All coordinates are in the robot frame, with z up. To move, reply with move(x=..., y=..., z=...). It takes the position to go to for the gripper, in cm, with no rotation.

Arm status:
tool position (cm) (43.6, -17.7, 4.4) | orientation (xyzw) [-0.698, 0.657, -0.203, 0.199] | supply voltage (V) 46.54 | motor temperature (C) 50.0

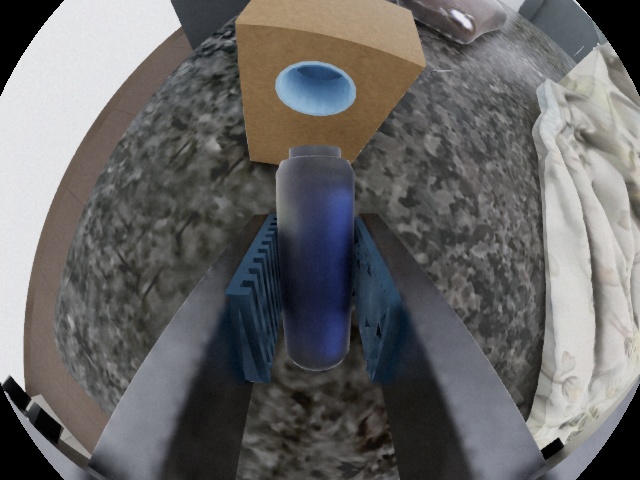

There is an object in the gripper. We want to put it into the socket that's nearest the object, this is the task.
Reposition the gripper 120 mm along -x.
move(x=31.6, y=-17.7, z=4.4)
